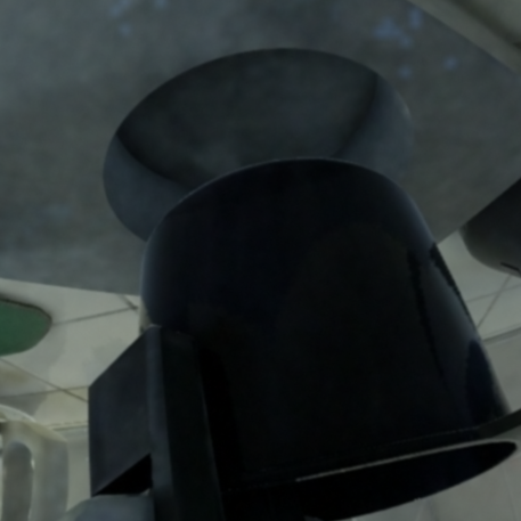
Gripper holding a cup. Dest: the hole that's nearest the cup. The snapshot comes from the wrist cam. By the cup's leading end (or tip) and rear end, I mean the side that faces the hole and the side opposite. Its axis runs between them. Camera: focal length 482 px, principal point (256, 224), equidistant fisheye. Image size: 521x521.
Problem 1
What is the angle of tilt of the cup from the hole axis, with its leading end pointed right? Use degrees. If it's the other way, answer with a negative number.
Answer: 1
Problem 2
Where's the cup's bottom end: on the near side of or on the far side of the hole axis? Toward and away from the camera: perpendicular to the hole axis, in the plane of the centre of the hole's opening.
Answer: Far side
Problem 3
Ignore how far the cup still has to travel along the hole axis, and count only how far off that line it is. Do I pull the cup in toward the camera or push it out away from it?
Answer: Pull it in toward the camera, 13 mm.
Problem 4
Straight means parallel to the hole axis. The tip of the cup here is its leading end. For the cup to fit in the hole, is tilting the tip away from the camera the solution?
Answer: No
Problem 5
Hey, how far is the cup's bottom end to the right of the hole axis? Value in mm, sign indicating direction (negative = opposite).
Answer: 1
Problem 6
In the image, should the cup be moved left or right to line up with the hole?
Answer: Left
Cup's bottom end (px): (284, 258)
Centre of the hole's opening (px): (263, 179)
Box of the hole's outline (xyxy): [103, 49, 413, 261]
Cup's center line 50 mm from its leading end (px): (324, 454)
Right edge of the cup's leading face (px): (413, 229)
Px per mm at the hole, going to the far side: 2.5
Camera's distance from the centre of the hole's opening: 11.9 cm
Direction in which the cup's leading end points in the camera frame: [-0.13, -0.74, 0.66]
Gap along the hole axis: 16 mm
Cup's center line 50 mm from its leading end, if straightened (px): (327, 458)
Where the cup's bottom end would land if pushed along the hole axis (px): (272, 208)
